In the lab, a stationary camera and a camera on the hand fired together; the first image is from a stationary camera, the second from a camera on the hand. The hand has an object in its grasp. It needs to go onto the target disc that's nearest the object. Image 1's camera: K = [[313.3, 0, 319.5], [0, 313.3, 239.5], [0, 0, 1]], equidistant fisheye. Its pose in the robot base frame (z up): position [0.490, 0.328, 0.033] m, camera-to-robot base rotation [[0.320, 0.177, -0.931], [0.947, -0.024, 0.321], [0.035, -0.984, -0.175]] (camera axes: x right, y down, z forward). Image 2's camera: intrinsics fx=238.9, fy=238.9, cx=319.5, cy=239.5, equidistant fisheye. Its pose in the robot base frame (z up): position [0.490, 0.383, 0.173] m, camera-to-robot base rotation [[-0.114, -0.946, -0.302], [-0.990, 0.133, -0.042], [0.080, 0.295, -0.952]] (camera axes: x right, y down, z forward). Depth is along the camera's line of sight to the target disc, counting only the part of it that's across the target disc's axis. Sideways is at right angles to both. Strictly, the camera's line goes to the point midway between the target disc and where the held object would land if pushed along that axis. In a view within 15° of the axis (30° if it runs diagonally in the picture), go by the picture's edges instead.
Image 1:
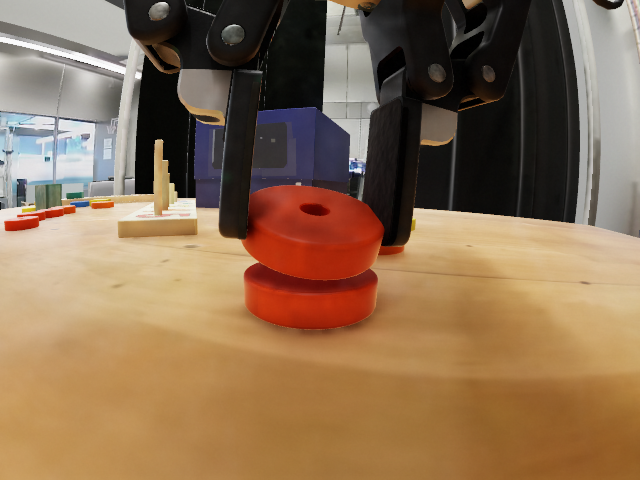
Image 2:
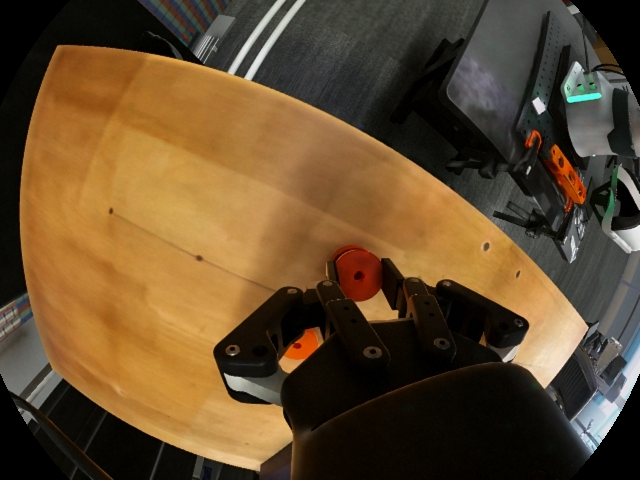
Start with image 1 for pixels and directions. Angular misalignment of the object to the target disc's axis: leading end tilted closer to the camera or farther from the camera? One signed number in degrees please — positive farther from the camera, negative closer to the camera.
18
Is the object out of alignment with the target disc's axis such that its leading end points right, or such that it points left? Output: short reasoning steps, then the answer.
Leading end at [309, 240]
10 mm back along its center line: [315, 206]
If it were straight, that would be at [310, 203]
The difference has a component of 4.6 px right
At about 3.87 px/mm, that's 4.6 / 3.87 = 1.2 mm
Its tail end leans asin(1.2 / 10) = 7° that way, so its leading end points left
Final answer: Left
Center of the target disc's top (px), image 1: [310, 271]
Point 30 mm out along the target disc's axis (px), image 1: [314, 160]
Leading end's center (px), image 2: [357, 274]
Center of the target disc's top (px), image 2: [353, 270]
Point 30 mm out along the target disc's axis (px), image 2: [362, 289]
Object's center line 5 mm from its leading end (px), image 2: [358, 275]
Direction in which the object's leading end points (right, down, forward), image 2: [-0.02, 0.03, 1.00]
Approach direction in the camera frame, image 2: [-0.08, -0.29, 0.95]
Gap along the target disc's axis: 8.7 mm
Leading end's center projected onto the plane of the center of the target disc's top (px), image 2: [354, 270]
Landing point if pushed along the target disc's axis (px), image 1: [308, 271]
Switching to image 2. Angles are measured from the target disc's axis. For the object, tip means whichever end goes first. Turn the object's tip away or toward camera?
toward
